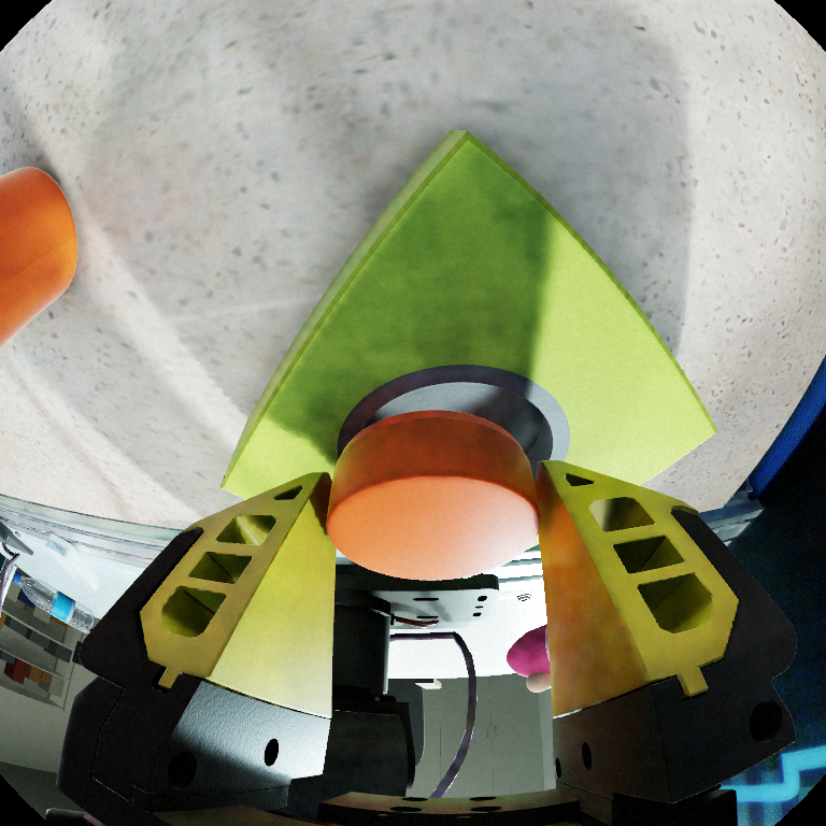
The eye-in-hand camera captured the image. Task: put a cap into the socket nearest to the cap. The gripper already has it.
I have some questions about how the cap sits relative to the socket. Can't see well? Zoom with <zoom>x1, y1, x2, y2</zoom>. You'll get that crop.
<zoom>220, 160, 660, 600</zoom>
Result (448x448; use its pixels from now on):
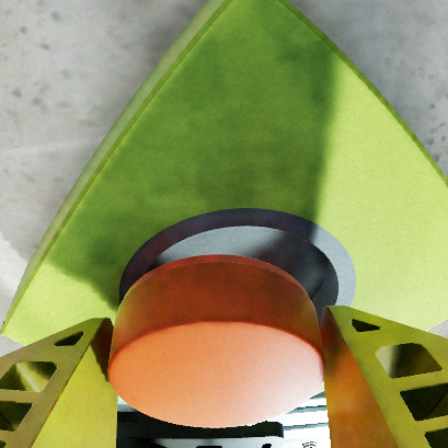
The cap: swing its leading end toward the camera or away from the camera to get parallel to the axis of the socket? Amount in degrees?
toward, 1 degree
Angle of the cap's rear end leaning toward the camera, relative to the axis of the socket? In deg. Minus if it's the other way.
1
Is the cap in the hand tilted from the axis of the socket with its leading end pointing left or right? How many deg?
0 degrees
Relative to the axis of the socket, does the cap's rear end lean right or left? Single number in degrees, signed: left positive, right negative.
0
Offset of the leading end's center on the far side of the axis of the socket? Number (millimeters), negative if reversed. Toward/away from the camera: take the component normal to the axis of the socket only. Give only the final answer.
4
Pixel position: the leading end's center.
(216,325)
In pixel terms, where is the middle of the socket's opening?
(239,306)
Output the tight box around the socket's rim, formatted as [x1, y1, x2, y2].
[137, 226, 338, 359]
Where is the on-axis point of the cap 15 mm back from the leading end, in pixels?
(216,375)
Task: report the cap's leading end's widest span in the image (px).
192 px
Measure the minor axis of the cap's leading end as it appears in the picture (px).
120 px
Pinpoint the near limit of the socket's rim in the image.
(237,226)
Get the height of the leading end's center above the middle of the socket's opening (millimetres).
3 mm
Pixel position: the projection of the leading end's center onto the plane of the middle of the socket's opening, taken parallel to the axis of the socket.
(215,316)
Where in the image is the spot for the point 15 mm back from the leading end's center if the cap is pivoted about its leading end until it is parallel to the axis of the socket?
(217,376)
